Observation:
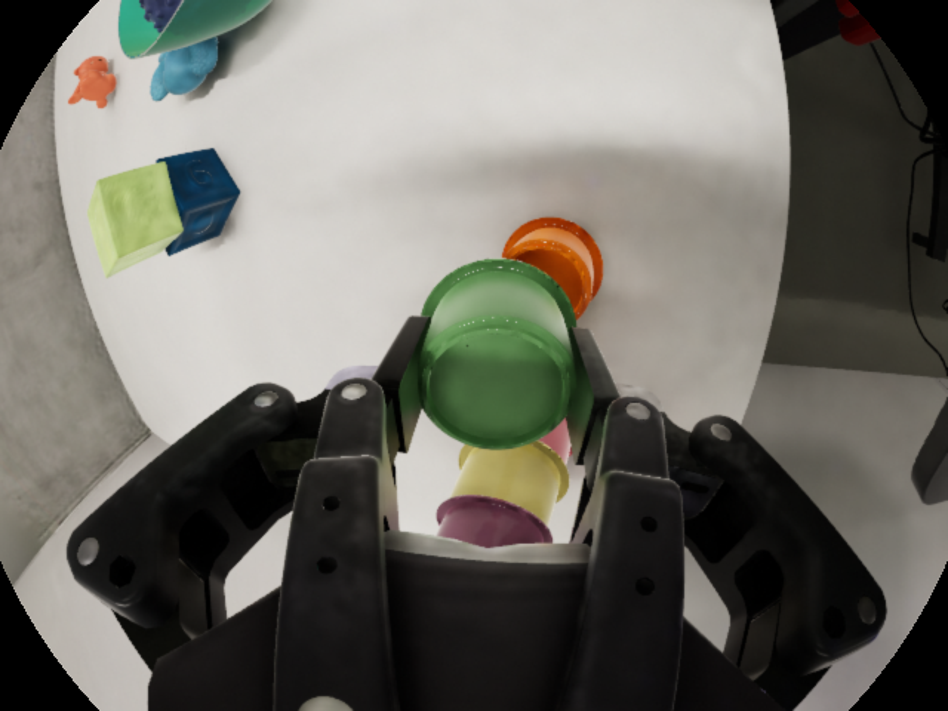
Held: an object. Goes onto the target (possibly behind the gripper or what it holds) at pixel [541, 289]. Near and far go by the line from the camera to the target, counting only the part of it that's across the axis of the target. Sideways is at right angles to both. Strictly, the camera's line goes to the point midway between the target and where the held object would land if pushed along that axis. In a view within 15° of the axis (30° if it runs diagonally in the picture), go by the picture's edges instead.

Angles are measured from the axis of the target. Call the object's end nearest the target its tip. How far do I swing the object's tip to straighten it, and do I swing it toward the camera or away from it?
7°, toward the camera

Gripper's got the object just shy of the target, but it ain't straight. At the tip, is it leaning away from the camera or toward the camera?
Away

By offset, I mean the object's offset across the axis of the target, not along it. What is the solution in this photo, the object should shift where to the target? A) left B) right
B

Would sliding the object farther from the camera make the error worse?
Yes

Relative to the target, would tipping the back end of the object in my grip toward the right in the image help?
No

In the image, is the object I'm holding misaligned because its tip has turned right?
No
